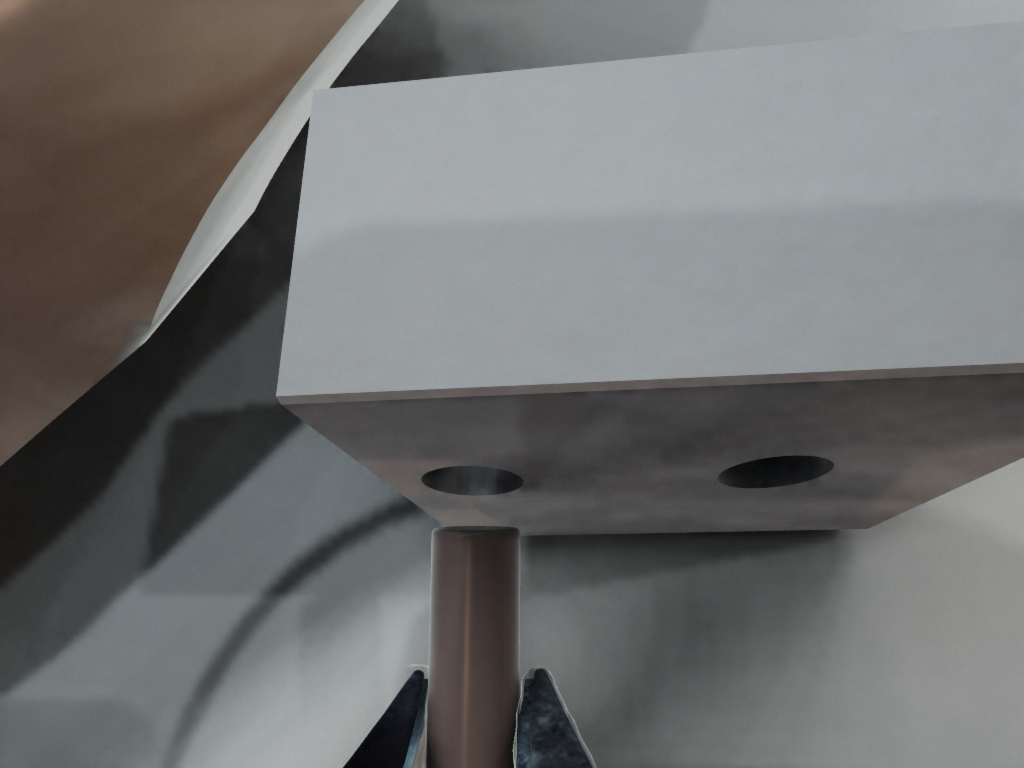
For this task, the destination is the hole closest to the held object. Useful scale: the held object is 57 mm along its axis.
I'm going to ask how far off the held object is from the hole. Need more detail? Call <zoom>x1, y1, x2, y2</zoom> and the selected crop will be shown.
<zoom>270, 278, 760, 768</zoom>
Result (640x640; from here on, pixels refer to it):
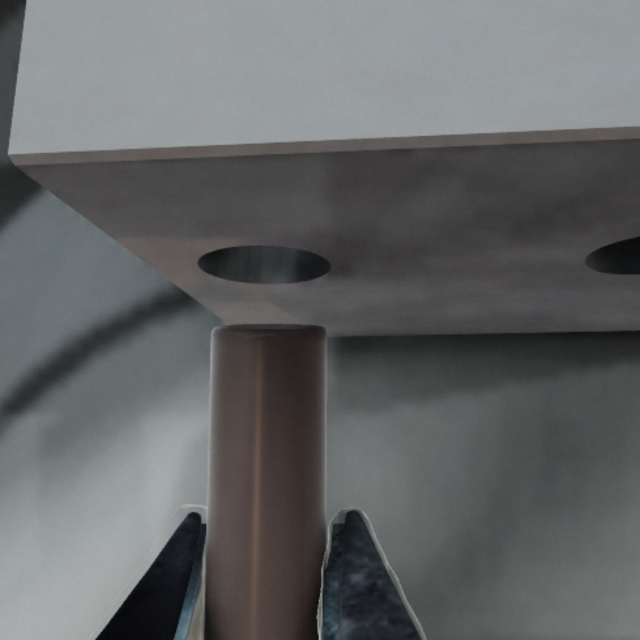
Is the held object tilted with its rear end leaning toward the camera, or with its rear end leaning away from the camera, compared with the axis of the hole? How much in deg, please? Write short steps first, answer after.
If it were straight, the held object would be seen about 81° from end-on
It's seen about 92° from end-on
Its rear end leans 92 - 81 = 11° away from the camera, so its leading end points toward the camera
Answer: Away, 11°
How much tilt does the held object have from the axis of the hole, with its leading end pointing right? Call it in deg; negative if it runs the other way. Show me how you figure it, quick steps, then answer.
Leading end at (269, 326)
20 mm back along its center line: (267, 527)
If it were straight, that would be at (266, 533)
The difference has a component of 1.0 px right
At about 10.09 px/mm, that's 1.0 / 10.09 = 0.1 mm
Its rear end leans asin(0.1 / 20) = 0° that way
Answer: 0
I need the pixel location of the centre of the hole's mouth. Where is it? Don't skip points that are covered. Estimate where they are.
(264, 266)
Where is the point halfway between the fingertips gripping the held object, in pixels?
(271, 560)
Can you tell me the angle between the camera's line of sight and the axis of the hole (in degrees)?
78°
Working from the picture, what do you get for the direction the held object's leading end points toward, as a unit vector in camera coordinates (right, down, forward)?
[0.00, -0.99, 0.16]
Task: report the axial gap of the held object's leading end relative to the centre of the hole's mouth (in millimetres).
5.9 mm
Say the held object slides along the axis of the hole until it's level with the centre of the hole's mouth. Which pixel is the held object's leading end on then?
(270, 271)
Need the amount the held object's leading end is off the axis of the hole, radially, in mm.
2.2 mm
